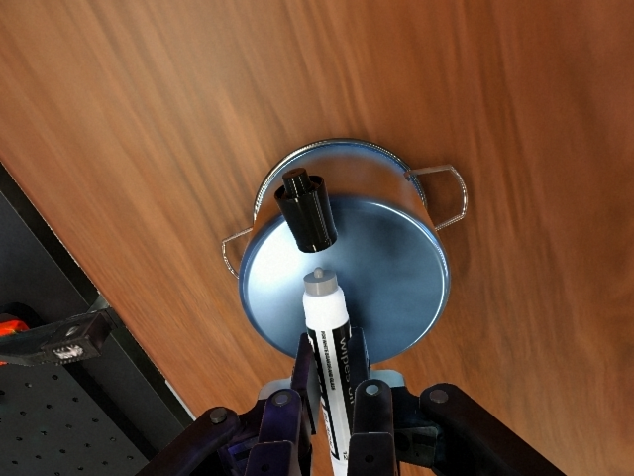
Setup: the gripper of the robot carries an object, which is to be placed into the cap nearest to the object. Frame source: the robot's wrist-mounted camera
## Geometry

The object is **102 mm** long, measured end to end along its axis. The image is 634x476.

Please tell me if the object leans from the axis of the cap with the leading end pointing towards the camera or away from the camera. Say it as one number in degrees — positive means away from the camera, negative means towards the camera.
11
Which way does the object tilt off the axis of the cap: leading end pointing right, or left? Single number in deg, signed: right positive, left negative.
9
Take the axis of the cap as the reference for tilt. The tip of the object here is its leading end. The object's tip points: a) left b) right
b
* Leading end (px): (318, 267)
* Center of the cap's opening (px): (317, 241)
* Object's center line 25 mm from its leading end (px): (328, 324)
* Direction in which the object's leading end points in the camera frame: [-0.16, -0.94, -0.28]
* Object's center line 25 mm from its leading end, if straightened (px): (335, 315)
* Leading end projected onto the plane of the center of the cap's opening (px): (308, 242)
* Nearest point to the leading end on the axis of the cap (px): (326, 266)
